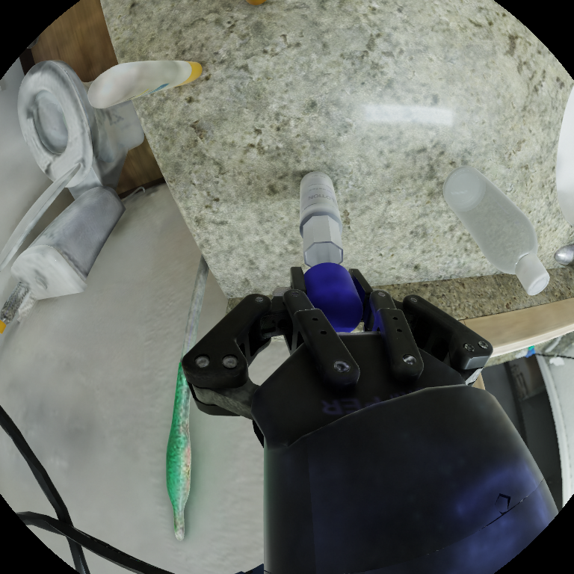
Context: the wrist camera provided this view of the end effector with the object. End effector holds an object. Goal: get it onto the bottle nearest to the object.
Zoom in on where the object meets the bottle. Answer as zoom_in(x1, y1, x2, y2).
zoom_in(260, 230, 420, 390)
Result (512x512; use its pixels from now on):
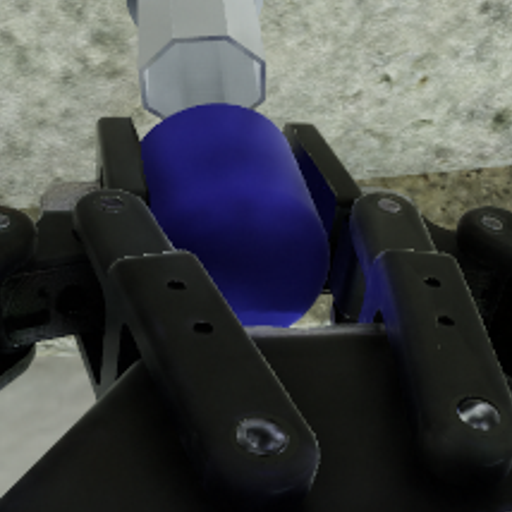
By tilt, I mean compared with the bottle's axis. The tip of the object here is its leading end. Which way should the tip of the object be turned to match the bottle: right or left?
Right
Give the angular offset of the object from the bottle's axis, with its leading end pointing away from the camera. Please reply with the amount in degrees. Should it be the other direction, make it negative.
15
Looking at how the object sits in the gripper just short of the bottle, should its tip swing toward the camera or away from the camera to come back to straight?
Its tip should swing 15° toward the camera.
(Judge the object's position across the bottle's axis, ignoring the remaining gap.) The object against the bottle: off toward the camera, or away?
away
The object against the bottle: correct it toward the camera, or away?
toward the camera
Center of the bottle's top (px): [202, 85]
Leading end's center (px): [211, 178]
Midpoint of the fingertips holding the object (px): [202, 159]
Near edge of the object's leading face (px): [202, 104]
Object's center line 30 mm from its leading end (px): [235, 270]
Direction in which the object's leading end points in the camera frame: [-0.02, -0.56, 0.83]
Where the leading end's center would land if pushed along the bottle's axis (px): [205, 108]
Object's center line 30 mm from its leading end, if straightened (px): [219, 299]
